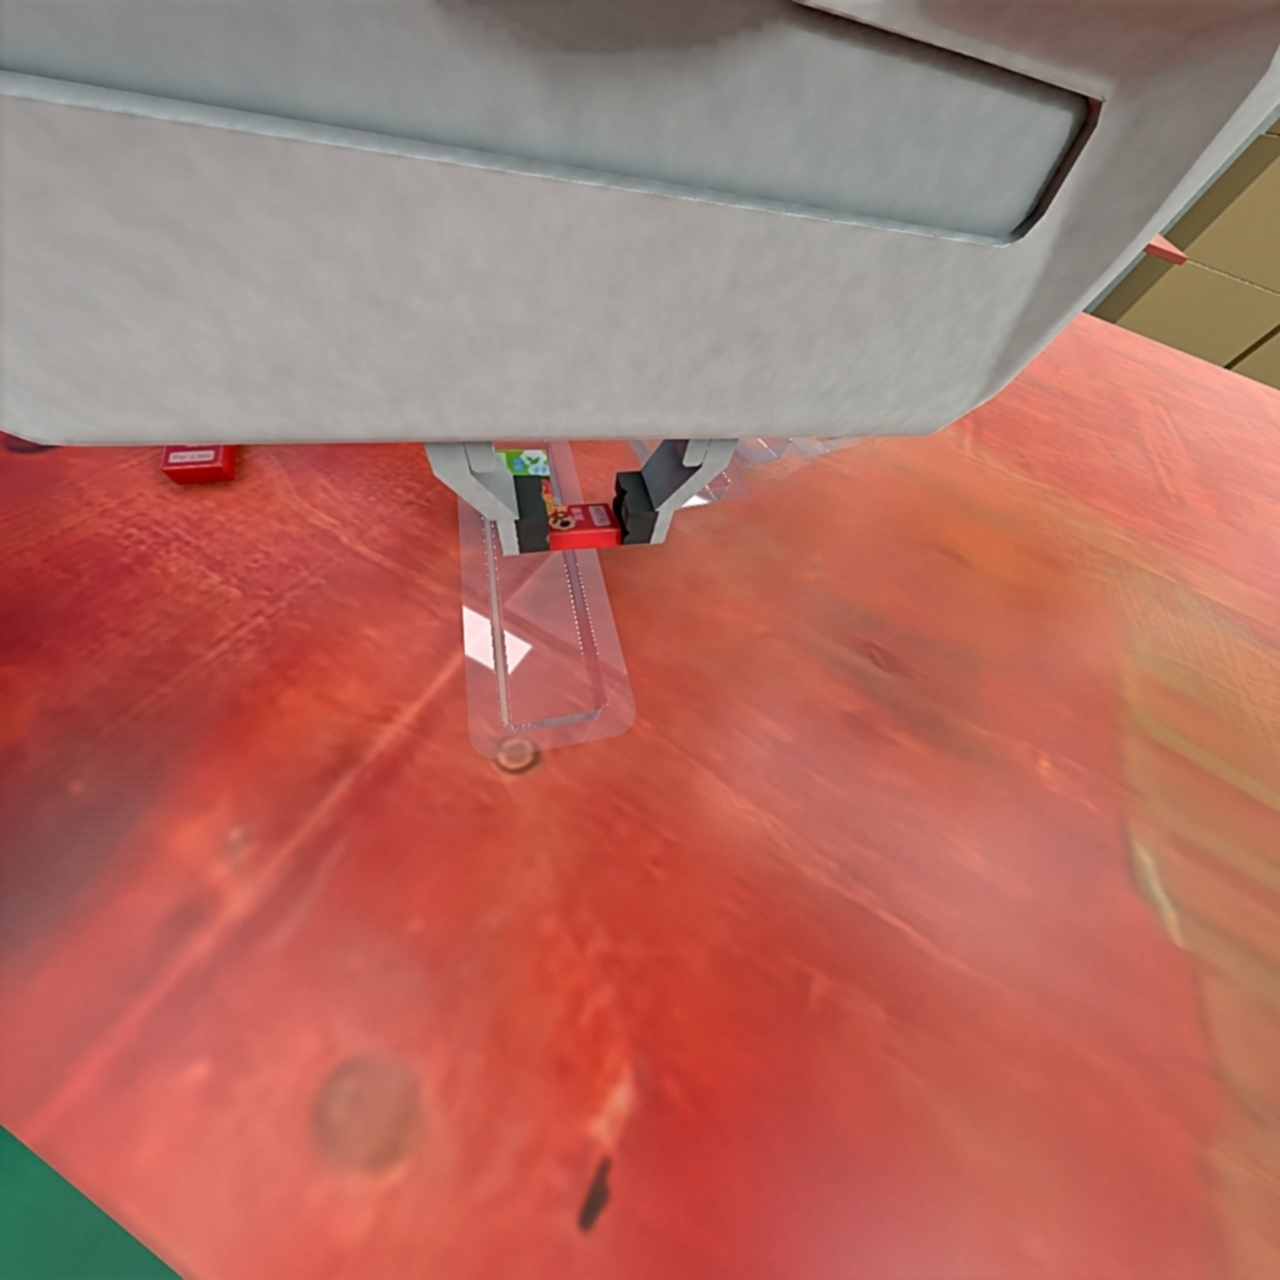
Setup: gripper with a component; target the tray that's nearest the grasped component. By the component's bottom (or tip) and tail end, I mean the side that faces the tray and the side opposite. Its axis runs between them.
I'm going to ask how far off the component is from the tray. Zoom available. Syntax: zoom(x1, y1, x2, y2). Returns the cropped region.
zoom(360, 360, 840, 840)
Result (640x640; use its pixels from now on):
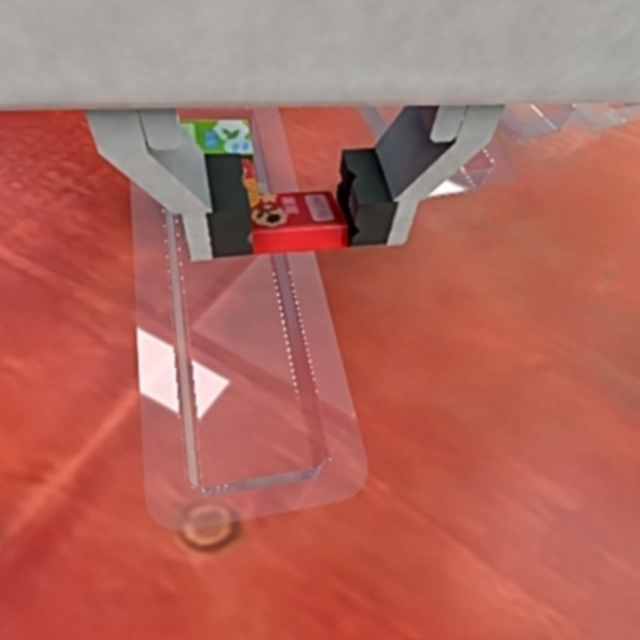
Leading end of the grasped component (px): (296, 232)
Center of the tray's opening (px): (228, 254)
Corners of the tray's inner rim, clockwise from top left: (156, 107), (252, 108), (330, 464), (189, 489)
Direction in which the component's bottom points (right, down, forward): [-0.12, 0.64, 0.76]
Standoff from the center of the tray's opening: 0.0054 m
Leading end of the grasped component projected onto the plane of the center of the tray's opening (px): (295, 247)

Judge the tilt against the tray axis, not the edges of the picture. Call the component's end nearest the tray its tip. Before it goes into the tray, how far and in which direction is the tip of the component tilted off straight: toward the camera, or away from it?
10° toward the camera

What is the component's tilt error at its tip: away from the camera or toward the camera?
The tip is off by 10° toward the camera.

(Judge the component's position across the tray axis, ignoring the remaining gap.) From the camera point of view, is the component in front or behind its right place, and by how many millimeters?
Behind, 3.7 mm

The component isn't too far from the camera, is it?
Yes, it is.

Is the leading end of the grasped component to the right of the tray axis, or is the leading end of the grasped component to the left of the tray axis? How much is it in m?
Right, 0.0173 m

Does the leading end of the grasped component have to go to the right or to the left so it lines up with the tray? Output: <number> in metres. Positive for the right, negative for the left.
-0.0173

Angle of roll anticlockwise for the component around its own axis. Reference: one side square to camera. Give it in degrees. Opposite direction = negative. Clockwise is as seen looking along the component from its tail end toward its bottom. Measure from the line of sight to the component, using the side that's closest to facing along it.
10
